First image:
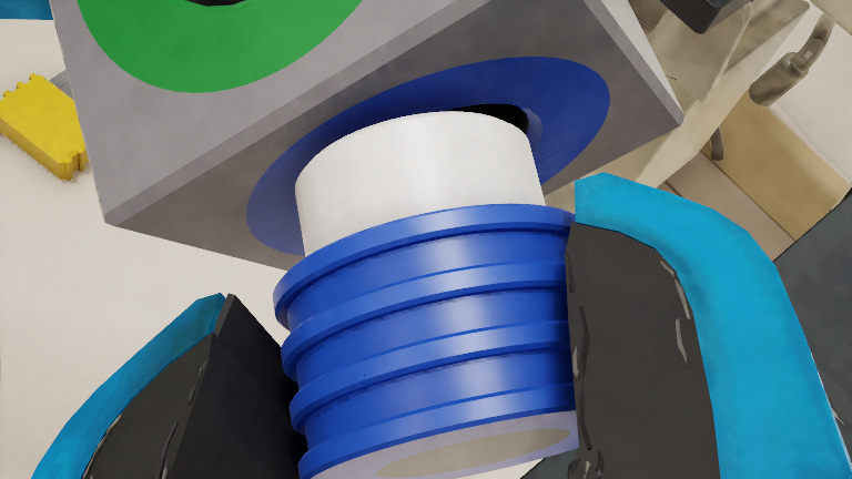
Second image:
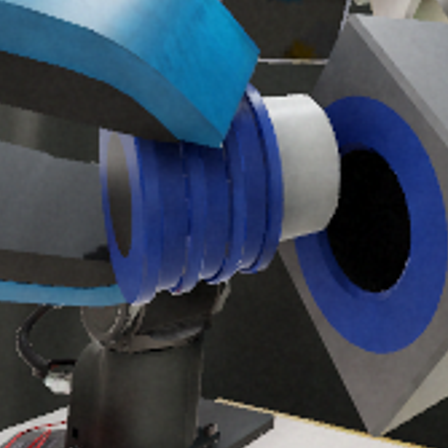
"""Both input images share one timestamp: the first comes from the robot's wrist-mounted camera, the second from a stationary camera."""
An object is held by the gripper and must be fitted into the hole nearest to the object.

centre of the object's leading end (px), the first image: [412, 167]

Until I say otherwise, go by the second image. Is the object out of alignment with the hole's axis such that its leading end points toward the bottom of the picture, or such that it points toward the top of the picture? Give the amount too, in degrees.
1° up

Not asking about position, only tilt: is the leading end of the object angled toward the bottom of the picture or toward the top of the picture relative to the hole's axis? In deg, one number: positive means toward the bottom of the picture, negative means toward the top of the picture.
-1
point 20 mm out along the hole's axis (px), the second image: [279, 239]

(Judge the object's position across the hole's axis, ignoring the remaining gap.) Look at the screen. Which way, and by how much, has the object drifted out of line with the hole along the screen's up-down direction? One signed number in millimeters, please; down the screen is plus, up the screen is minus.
-15 mm

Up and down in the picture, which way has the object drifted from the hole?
Up
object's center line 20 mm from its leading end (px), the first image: [442, 307]
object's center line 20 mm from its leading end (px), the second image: [221, 176]
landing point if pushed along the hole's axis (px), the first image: [398, 130]

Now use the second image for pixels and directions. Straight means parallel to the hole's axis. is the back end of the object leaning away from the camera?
yes

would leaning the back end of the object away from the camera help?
no
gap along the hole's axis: 6 mm
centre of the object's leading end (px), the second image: [309, 162]
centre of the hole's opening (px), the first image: [431, 170]

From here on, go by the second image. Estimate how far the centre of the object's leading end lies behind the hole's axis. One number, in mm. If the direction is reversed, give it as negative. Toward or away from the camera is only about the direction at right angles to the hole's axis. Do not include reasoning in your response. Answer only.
8
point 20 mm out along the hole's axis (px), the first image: [477, 287]
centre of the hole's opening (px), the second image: [358, 221]
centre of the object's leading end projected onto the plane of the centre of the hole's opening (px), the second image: [330, 159]
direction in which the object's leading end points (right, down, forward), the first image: [-0.20, -0.92, 0.35]

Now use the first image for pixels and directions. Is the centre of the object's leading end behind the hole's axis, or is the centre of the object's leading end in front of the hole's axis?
in front

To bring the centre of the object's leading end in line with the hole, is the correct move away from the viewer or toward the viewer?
away
